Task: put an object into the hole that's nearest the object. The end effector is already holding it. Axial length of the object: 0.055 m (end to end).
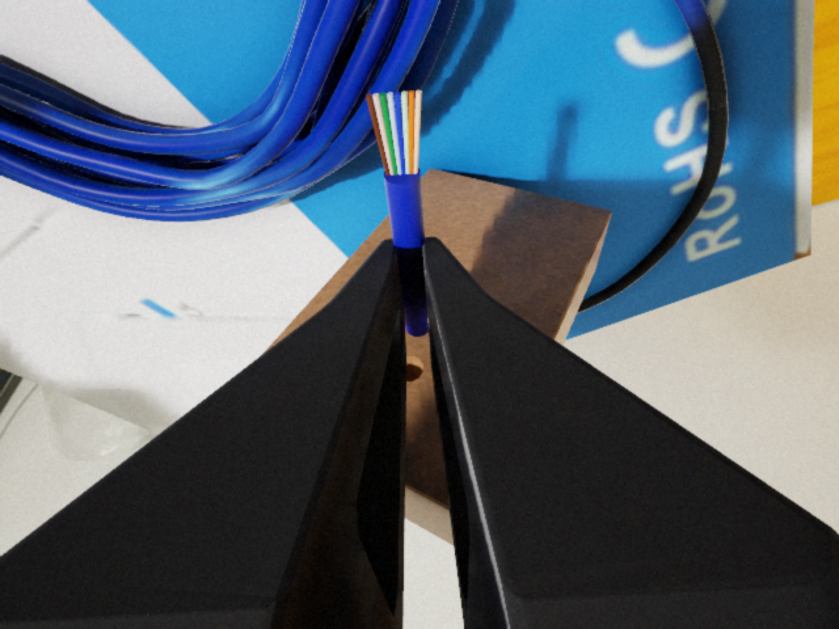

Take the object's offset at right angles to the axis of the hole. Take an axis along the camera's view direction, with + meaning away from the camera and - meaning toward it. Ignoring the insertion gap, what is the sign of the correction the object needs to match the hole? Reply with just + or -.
-

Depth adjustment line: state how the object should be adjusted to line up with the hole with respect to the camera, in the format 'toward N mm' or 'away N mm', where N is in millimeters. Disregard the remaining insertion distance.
toward 1.5 mm

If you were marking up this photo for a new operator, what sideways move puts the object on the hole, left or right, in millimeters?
Left, 4.1 mm

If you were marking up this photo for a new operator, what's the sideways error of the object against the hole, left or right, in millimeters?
Right, 4.1 mm

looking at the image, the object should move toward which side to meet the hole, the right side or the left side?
the left side

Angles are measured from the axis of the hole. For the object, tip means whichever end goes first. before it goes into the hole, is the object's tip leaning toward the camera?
no
